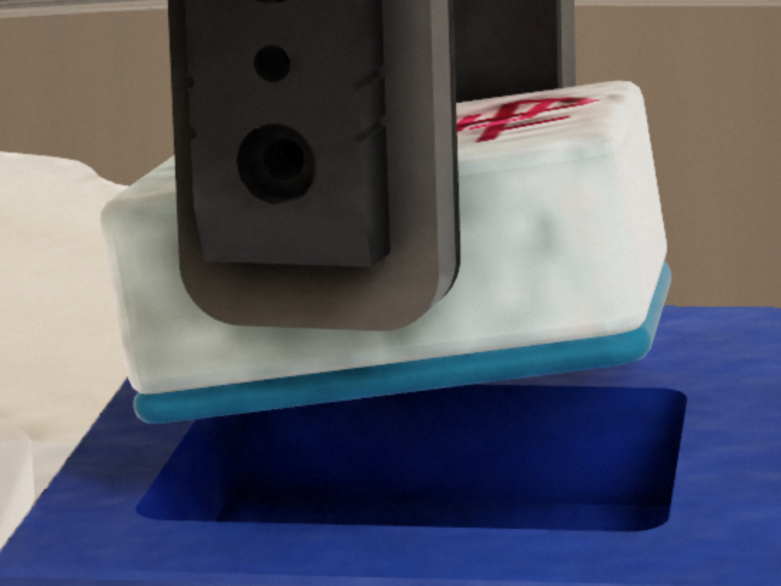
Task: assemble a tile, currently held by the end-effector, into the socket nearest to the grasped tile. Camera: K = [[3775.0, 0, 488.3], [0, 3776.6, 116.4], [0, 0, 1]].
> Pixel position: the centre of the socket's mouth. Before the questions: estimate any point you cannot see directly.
(428, 451)

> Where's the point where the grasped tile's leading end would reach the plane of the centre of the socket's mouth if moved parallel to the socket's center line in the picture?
(426, 449)

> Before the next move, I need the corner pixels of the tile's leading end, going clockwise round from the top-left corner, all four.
(129, 430), (222, 342), (692, 280), (647, 365)

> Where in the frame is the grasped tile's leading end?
(422, 352)

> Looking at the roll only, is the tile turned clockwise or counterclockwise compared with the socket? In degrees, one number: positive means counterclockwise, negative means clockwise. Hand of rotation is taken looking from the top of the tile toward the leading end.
0

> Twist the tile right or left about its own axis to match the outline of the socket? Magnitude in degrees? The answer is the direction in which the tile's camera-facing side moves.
0°

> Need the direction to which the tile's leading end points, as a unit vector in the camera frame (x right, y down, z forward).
[0.16, 0.98, 0.14]

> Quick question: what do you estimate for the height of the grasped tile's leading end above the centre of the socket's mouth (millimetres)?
9.0 mm

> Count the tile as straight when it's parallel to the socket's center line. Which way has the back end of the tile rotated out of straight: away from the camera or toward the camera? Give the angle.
Away from the camera, 8°

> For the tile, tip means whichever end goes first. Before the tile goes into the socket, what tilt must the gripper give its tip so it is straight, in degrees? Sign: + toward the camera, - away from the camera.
-8°

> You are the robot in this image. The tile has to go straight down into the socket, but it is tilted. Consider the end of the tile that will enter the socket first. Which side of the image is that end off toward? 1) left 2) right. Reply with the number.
2

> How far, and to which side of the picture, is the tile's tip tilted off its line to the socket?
7° to the right
